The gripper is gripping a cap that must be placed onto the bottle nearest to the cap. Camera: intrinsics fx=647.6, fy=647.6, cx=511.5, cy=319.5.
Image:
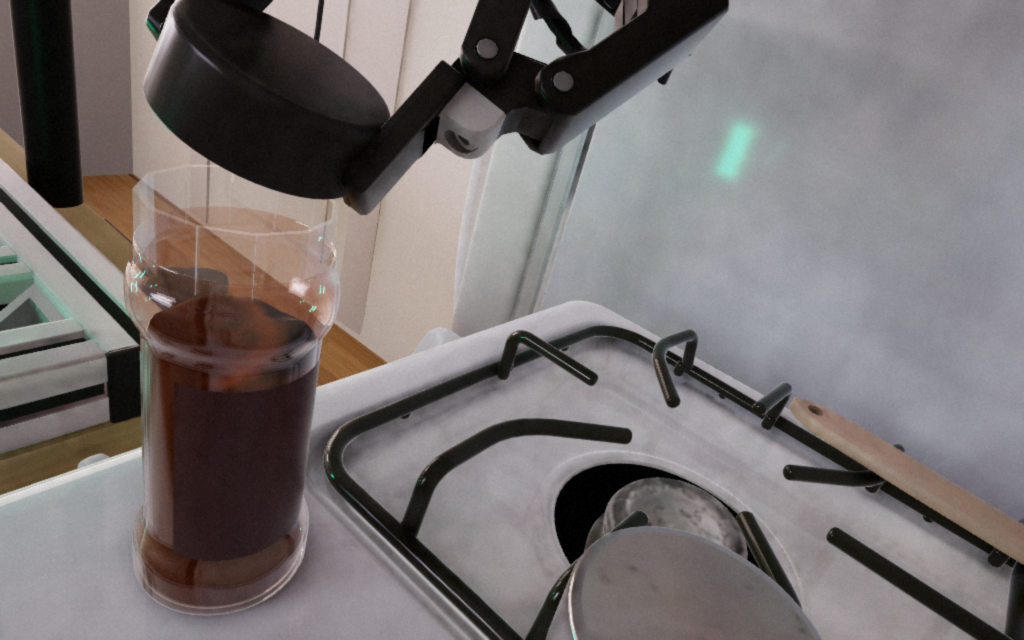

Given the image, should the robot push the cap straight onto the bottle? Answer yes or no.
No. Tilt the cap's top 17° left and 11° away from the camera, pivoting on its bottom. Move the cap 2.9 mm left and 8.8 mm towards the camera. Then guide it straight on.
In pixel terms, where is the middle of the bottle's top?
[243, 196]
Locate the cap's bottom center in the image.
[260, 131]
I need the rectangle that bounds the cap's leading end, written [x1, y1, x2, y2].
[142, 66, 359, 200]
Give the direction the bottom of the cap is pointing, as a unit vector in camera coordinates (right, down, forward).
[-0.55, 0.70, 0.45]
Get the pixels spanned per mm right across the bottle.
4.7
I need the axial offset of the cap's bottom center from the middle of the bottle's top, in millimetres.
13.2 mm
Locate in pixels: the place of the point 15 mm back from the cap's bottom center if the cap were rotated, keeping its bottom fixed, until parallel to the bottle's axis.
[265, 65]
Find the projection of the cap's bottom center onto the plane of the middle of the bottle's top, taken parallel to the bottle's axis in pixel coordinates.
[257, 185]
